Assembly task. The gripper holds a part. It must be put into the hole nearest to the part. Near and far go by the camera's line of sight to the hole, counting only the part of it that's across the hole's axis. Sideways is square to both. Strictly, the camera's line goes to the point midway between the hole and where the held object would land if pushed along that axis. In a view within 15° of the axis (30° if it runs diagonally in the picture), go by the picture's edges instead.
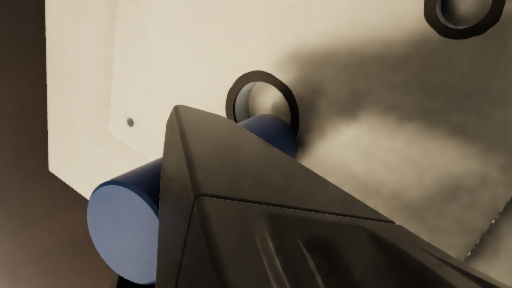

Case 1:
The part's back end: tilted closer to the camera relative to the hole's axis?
yes
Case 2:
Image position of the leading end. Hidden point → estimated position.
(268, 144)
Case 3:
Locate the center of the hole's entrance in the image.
(260, 114)
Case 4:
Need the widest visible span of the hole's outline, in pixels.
67 px
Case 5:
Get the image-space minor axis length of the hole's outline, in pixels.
55 px
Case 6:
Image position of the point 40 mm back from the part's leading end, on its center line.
(167, 208)
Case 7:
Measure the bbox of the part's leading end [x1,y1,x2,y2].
[241, 113, 298, 174]
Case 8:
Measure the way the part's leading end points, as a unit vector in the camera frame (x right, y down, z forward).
[0.44, -0.26, 0.86]
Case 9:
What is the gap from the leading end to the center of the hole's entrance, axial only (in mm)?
1.5 mm
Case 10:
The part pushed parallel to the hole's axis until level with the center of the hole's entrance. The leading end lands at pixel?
(271, 142)
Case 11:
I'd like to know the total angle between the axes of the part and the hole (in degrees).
5°
